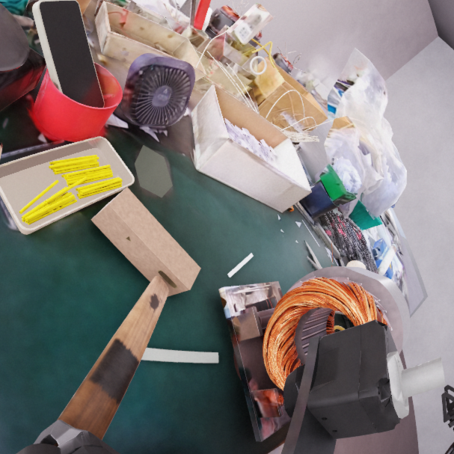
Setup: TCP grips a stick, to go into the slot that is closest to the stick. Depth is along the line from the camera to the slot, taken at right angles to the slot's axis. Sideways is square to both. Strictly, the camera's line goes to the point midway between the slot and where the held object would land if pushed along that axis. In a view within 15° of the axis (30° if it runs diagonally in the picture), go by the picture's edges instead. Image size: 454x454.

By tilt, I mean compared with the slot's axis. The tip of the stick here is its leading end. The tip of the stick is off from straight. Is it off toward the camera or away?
away
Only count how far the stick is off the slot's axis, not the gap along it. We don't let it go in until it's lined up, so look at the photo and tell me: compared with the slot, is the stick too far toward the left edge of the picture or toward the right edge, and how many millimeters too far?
Toward the left edge, 3 mm
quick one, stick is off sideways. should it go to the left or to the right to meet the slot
to the right
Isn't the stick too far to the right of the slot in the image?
No
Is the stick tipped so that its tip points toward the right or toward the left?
Its tip points toward the left.
